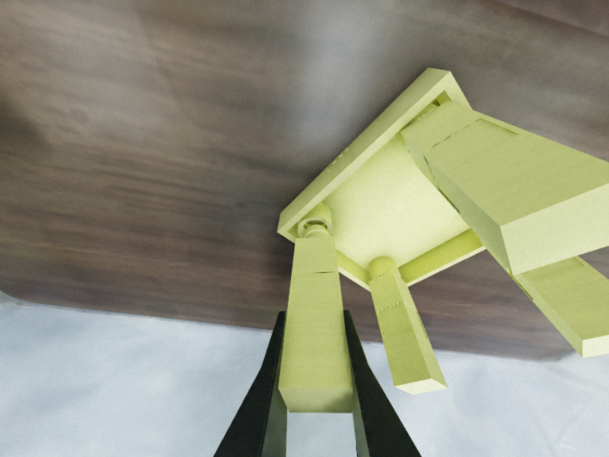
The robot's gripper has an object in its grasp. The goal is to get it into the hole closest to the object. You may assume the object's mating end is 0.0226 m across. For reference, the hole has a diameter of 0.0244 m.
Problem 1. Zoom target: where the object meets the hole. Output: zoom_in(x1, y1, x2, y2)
zoom_in(250, 200, 400, 350)
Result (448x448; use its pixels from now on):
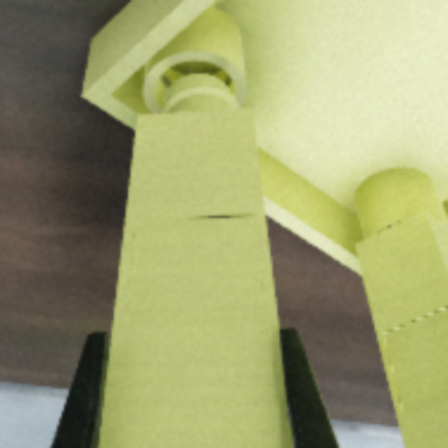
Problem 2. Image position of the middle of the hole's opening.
[194, 92]
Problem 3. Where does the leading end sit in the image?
[198, 100]
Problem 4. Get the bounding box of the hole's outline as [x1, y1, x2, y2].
[155, 60, 235, 121]
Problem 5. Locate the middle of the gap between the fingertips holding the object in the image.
[198, 373]
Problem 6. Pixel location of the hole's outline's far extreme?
[195, 122]
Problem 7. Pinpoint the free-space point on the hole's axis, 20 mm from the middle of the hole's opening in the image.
[195, 138]
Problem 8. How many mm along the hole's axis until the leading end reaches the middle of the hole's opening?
4.0 mm
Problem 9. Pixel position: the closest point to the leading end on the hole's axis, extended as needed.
[194, 100]
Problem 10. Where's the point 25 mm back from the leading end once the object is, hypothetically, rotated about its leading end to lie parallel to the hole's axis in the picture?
[199, 160]
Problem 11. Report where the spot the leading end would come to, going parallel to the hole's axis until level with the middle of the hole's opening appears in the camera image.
[197, 91]
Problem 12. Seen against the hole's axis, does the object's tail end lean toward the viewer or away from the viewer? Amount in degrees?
5° toward
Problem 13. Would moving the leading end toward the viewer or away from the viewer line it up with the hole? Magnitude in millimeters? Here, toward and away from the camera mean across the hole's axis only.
0.2 mm away
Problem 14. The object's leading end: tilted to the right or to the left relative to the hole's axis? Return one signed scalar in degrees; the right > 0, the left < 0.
1
